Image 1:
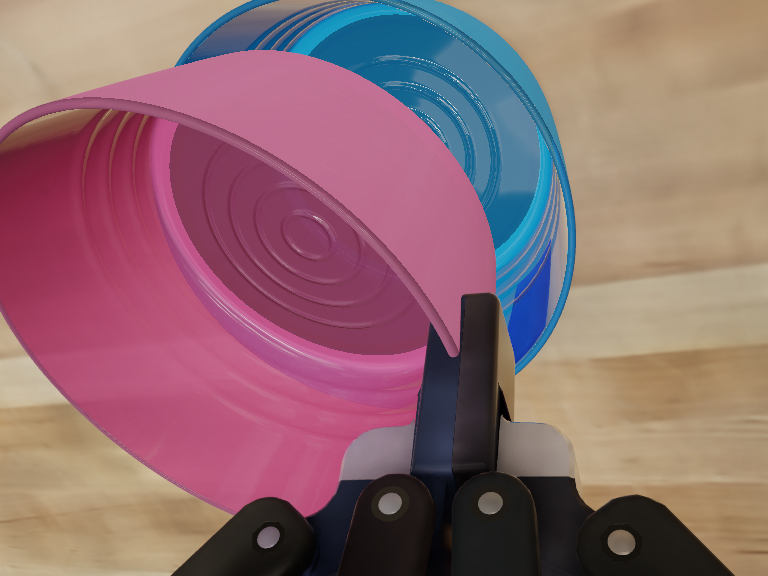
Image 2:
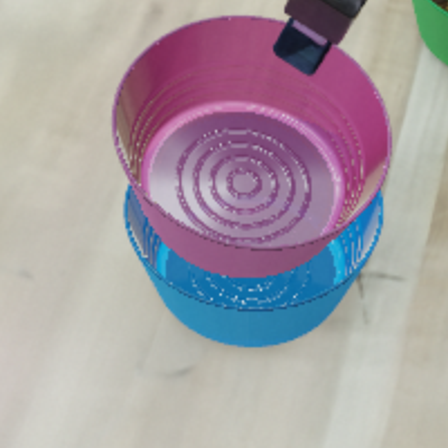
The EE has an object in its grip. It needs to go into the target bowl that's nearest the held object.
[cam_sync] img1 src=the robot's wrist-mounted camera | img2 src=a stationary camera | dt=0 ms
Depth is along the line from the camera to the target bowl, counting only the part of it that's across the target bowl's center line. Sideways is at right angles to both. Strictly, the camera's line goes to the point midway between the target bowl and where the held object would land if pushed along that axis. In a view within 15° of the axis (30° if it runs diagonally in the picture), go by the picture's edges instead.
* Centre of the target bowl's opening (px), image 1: [348, 223]
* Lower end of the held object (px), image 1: [315, 227]
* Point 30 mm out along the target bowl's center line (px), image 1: [298, 279]
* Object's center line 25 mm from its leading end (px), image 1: [265, 289]
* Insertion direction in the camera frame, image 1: [0.35, -0.49, 0.80]
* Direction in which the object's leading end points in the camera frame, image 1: [0.40, -0.62, 0.68]
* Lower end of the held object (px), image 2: [242, 188]
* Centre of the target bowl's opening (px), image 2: [254, 205]
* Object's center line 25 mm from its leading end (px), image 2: [248, 158]
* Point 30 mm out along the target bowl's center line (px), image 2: [255, 161]
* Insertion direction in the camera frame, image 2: [-0.09, 0.61, 0.79]
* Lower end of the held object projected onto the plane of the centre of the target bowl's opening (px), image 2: [242, 205]
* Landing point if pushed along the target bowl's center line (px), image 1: [335, 206]
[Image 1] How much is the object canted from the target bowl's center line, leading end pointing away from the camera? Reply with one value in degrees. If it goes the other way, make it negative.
-10
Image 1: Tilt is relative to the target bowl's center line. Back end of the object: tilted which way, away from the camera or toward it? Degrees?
Away from the camera, 10°
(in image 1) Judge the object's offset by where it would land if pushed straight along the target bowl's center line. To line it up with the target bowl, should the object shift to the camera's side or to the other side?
the other side
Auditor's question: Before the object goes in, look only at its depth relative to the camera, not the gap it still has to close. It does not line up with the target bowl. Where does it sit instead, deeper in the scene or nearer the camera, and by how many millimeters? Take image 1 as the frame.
Nearer the camera, 1.3 mm
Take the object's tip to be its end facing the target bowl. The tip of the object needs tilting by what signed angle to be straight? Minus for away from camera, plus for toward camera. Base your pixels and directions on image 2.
+8°
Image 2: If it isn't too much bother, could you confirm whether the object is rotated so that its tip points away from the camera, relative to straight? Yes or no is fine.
Yes
